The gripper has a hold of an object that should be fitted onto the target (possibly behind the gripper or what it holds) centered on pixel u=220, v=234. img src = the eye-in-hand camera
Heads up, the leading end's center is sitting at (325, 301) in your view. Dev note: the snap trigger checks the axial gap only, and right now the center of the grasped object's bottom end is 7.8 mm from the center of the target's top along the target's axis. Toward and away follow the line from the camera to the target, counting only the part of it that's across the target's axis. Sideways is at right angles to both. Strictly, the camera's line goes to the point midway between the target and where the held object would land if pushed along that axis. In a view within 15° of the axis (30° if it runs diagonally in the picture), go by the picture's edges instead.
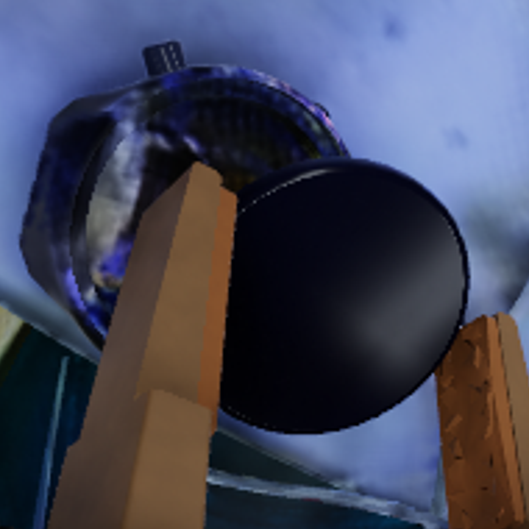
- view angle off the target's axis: 26 deg
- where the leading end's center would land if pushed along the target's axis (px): (298, 289)

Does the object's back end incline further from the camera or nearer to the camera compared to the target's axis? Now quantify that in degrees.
4 deg nearer

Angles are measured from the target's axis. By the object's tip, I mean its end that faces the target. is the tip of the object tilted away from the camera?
yes

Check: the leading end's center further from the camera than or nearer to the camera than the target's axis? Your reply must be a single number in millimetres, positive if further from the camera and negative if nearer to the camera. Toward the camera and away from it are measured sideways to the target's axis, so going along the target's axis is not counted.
15.7

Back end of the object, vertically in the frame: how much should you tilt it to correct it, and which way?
17°, up

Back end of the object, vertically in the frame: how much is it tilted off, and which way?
17°, down
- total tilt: 17 deg
